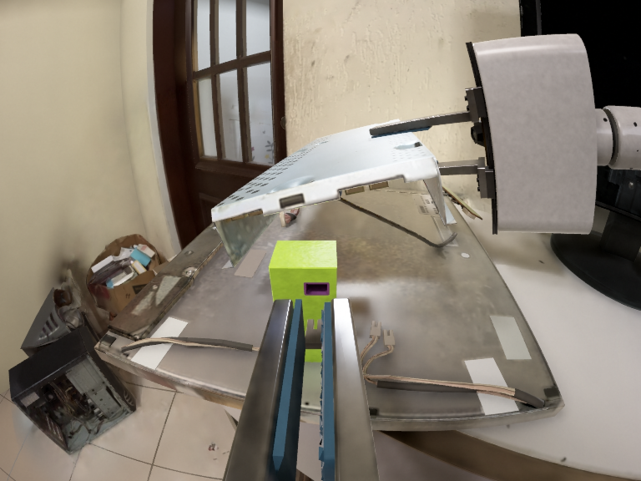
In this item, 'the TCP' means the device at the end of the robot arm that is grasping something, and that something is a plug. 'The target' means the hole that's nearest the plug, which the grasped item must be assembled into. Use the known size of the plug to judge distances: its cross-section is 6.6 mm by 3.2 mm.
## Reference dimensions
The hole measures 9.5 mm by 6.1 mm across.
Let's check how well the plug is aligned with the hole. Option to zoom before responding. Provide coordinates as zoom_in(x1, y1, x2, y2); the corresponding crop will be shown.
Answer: zoom_in(270, 250, 390, 370)
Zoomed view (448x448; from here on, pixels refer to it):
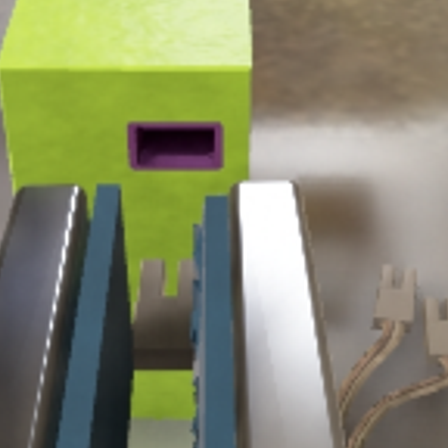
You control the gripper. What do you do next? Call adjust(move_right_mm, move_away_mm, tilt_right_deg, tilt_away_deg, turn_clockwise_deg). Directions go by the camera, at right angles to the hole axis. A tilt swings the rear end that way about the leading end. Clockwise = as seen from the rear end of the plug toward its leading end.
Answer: adjust(-0.5, 2.2, 1, 3, 1)
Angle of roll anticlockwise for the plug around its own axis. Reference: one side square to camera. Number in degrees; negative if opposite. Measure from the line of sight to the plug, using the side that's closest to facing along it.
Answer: +6
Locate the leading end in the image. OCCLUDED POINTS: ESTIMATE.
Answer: (172, 269)
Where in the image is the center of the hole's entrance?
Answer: (175, 146)
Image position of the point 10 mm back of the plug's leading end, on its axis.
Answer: (167, 338)
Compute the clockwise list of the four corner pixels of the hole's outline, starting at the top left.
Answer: (134, 126), (214, 126), (214, 166), (137, 166)
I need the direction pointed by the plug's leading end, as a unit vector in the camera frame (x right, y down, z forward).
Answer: [0.04, -0.43, 0.90]
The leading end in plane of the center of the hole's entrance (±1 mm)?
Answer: no
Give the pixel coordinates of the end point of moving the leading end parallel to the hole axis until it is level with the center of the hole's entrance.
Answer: (180, 132)
